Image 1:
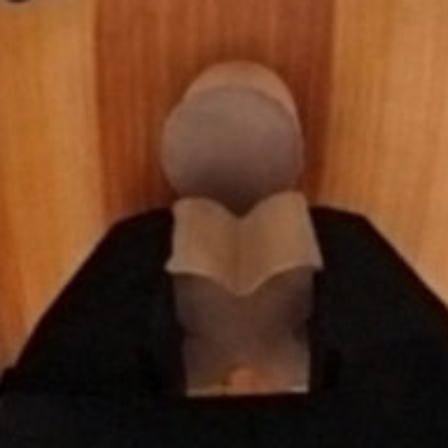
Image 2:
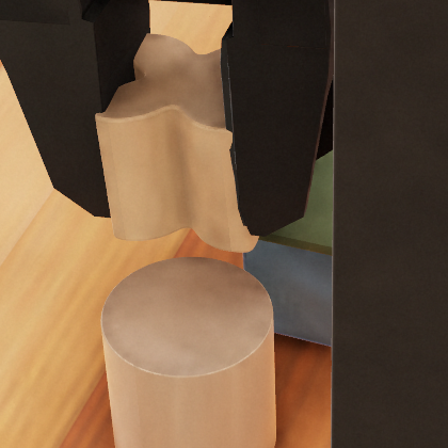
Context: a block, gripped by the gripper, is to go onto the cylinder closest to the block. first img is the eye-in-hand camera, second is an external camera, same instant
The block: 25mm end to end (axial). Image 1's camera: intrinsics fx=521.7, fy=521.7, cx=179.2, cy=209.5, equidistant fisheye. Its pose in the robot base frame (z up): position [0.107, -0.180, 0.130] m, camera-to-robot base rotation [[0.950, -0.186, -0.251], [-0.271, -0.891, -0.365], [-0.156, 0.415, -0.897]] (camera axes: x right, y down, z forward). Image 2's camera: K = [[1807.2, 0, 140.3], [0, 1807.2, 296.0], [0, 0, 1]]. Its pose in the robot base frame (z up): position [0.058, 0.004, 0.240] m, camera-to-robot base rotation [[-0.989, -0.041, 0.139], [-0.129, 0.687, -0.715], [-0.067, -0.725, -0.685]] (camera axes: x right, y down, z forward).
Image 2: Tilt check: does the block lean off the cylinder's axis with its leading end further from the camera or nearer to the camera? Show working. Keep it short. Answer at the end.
If it were straight, the block would be seen about 50° from end-on
It's seen about 52° from end-on
Its rear end leans 52 - 50 = 2° further from the camera, so its leading end points nearer to the camera
Answer: nearer
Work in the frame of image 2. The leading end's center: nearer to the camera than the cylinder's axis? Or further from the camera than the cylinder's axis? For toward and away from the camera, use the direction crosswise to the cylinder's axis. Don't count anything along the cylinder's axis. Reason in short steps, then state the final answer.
Image 2: leading end at (201, 202), cylinder at (186, 313)
Image 1: leading end at (241, 251), cylinder at (231, 153)
Let g be the gap along the axis, d the offset away from image 2's camera, and s the offset to the right in image 2
s ≈ 3.7 mm
In image 2 it looks 18.5 mm out along the axis: 0.72 g + 0.69 d - 0.01 s = 18.5
In image 1 it looks 5.7 mm across the axis (right is positive): 0.55 d - 0.84 s = 5.7
Solving: g = 10.4 mm, d = 16.0 mm
Answer: further
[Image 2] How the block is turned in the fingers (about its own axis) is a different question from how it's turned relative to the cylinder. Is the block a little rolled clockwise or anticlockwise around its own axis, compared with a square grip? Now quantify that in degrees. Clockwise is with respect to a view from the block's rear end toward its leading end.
0 deg
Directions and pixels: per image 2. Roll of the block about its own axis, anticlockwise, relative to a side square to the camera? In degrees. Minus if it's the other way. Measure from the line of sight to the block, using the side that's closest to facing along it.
-20
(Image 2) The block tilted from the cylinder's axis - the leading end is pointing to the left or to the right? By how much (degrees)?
3 deg right
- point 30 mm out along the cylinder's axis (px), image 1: (218, 218)
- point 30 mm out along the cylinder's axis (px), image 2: (177, 174)
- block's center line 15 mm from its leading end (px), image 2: (193, 130)
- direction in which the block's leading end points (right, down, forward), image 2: [0.11, 0.75, 0.65]
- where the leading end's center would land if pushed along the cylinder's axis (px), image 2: (204, 247)
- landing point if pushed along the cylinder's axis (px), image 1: (244, 227)
